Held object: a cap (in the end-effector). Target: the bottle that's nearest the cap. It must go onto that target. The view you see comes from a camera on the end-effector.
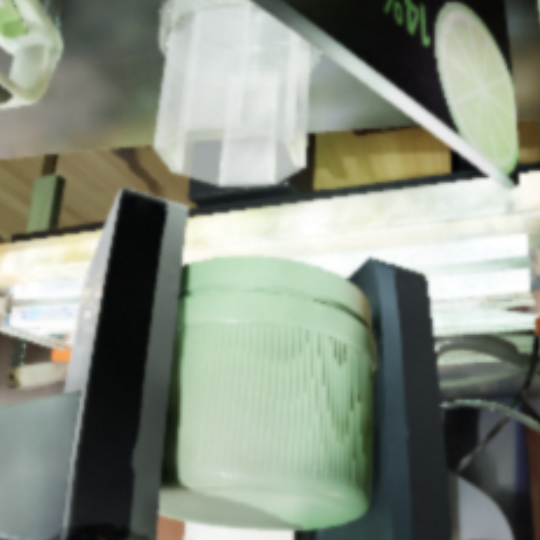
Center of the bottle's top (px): [230, 157]
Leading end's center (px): [259, 311]
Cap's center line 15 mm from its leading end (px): [250, 438]
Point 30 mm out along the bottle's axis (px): [212, 379]
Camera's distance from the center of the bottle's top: 10.0 cm
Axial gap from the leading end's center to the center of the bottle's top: 23.2 mm
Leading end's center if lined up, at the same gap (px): [216, 325]
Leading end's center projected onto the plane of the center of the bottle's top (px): [271, 127]

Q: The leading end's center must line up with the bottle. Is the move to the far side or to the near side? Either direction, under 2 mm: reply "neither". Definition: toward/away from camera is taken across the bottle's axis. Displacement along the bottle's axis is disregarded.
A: Far side

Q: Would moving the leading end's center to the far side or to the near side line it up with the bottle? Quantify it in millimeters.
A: Far side, 9.4 mm

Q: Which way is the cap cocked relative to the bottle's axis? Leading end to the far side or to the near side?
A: Far side

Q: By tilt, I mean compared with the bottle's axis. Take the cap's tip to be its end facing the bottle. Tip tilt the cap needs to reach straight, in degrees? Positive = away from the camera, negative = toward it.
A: -13°
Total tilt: 13 degrees
